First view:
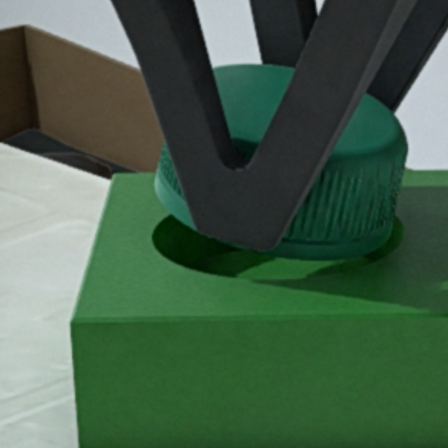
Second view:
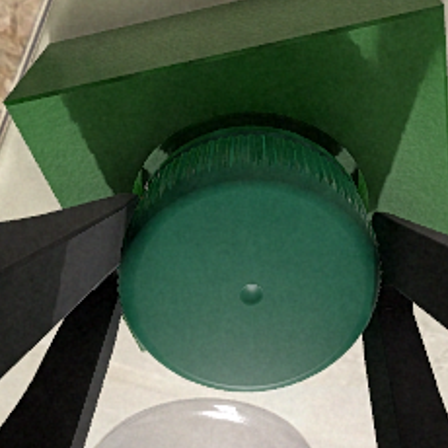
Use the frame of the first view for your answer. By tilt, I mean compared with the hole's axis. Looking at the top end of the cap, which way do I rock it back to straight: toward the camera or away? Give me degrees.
Away from the camera, 5°
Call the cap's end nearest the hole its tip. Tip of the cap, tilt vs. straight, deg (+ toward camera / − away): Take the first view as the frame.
-5°
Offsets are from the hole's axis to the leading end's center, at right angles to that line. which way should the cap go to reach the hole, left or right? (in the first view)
right
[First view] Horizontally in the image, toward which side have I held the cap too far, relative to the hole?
The left.
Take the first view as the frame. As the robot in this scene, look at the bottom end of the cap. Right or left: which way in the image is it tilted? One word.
left
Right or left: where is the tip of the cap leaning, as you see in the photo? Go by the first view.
left
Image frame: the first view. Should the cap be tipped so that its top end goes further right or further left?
left
